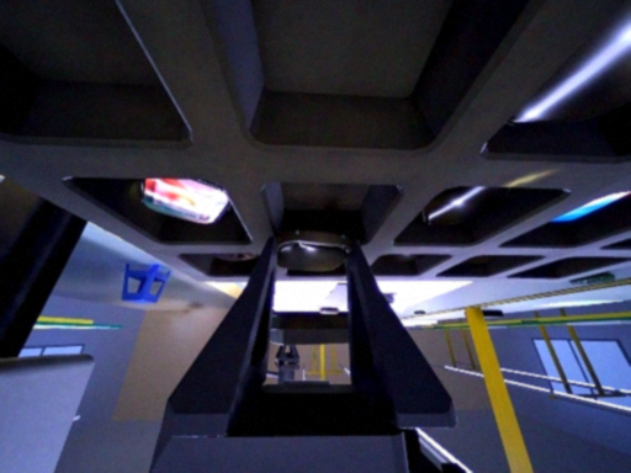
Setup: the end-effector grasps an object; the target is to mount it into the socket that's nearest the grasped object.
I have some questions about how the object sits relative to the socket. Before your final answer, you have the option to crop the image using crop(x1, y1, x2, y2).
crop(230, 70, 510, 350)
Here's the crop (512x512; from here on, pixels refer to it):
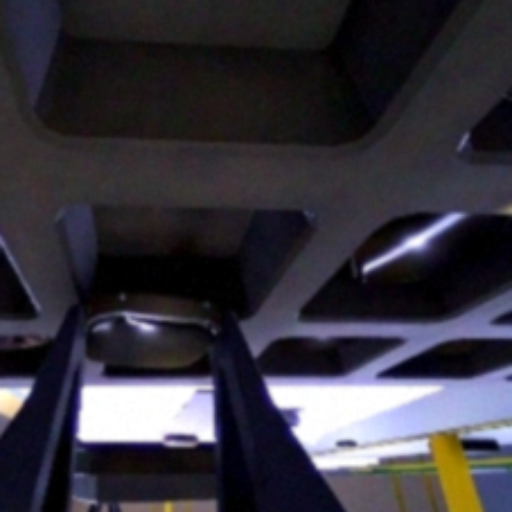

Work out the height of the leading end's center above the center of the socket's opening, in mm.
2.8 mm

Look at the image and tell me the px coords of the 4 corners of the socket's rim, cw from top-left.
[51, 204], [329, 212], [249, 322], [84, 320]

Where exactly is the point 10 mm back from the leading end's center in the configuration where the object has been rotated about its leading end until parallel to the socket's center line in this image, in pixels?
[148, 343]

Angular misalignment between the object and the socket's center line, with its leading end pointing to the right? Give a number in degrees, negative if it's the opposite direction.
2

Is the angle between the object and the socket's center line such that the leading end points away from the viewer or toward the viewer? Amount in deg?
toward, 1 degree

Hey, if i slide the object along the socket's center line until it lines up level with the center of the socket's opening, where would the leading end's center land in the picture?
[147, 308]

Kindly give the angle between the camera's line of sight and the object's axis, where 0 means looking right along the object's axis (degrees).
68 degrees

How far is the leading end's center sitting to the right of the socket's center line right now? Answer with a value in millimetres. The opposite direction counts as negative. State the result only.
-9.6

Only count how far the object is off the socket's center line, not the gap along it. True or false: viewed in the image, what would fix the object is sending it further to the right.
True

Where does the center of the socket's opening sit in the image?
[177, 279]

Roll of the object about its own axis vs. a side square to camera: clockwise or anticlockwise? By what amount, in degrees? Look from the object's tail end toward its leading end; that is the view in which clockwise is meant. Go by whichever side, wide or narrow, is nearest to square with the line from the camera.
clockwise, 10 degrees

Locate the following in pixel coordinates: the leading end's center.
[147, 315]

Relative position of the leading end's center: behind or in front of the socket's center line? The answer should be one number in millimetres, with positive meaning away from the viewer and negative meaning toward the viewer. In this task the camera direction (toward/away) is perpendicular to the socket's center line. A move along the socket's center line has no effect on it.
20.1

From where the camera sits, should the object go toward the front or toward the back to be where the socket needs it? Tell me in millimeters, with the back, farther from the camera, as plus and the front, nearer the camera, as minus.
-20.1 mm

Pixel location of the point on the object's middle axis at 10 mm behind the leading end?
[147, 343]
